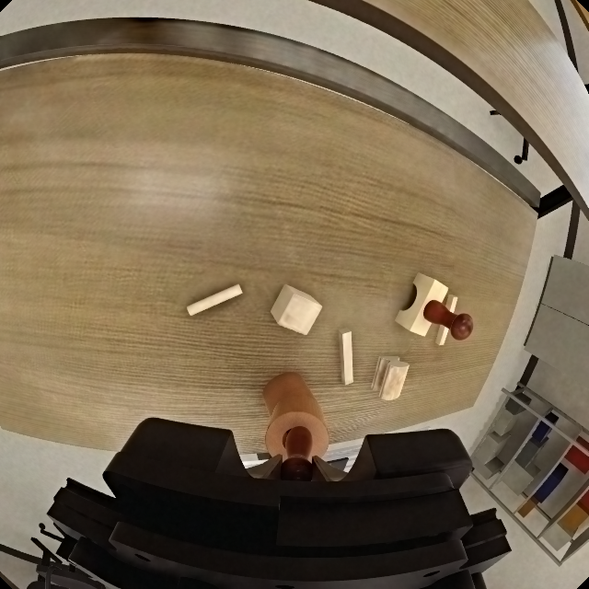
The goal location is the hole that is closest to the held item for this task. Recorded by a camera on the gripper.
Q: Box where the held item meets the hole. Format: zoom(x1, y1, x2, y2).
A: zoom(250, 400, 350, 500)
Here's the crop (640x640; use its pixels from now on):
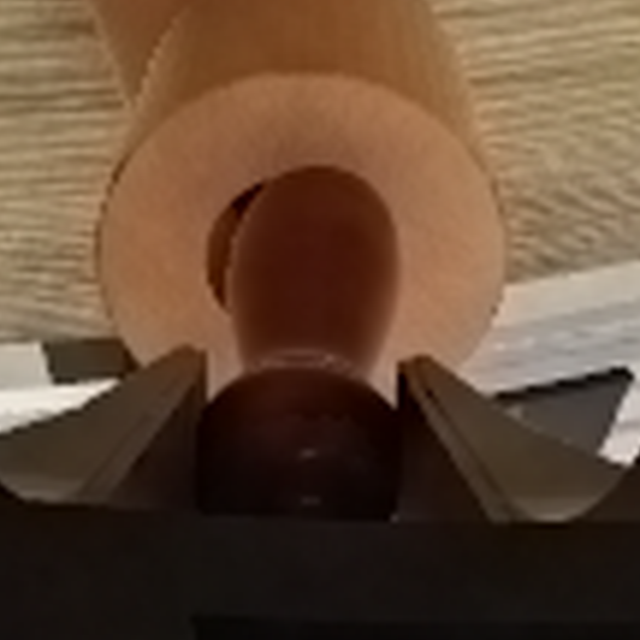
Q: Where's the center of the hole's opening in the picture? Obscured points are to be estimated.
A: [301, 261]
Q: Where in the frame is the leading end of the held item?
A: [318, 233]
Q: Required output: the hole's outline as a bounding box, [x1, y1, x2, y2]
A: [205, 175, 398, 345]
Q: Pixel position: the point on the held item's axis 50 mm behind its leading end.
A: [307, 405]
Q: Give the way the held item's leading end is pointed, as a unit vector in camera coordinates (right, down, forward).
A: [0.04, 0.17, 0.98]
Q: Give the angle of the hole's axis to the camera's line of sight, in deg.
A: 23.3°
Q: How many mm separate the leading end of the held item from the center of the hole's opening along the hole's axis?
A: 1.3 mm
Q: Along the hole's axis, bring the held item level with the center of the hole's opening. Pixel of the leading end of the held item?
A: [318, 229]
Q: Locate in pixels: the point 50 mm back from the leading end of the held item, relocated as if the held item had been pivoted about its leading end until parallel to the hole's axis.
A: [316, 431]
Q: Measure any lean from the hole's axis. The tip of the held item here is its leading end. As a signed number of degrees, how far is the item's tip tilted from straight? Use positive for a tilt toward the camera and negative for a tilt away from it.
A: -3.1°
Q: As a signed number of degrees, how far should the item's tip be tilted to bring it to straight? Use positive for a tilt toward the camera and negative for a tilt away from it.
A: +3.1°
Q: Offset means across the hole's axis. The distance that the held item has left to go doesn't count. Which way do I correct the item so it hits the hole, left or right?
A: left
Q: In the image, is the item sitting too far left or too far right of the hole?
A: Right
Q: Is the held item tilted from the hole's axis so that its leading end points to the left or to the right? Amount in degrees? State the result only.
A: right, 1.0°
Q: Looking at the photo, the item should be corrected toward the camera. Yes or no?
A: No
